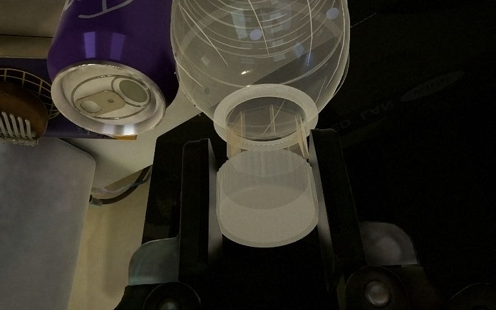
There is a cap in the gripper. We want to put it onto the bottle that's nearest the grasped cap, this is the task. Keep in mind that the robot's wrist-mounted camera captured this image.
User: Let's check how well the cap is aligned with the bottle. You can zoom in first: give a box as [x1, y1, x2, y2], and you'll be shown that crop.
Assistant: [200, 80, 350, 230]
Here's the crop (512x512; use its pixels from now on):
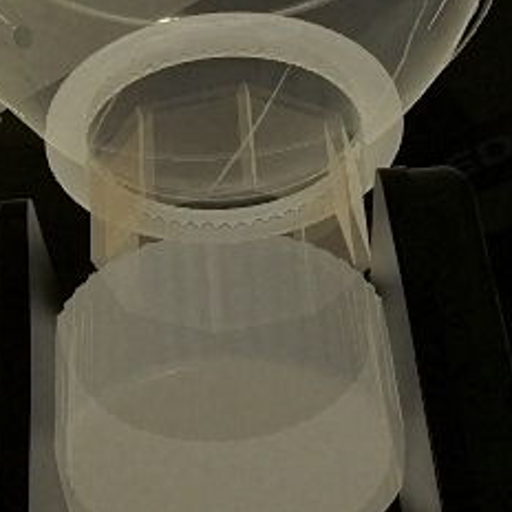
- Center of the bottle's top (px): (233, 262)
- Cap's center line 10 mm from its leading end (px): (227, 444)
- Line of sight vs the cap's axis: 49°
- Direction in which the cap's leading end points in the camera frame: [-0.02, -0.71, 0.71]
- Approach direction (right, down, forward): [-0.03, -0.84, 0.55]
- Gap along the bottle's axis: 5.6 mm
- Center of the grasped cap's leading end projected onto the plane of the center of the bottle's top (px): (217, 294)
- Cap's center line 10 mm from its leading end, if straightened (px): (227, 457)
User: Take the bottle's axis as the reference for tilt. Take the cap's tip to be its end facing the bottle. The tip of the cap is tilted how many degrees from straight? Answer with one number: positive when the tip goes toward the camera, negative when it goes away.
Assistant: -12°
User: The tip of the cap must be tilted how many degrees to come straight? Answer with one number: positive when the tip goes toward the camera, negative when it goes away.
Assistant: +12°
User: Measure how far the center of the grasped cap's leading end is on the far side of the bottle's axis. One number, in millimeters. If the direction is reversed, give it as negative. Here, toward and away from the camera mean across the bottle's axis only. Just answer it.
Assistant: 5.1
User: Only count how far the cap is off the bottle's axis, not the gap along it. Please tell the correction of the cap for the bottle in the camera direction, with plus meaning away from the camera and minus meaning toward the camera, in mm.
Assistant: -5.1 mm
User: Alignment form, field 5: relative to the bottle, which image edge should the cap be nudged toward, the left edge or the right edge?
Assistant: Right edge
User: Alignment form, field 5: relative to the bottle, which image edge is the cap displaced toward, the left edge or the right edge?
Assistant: Left edge
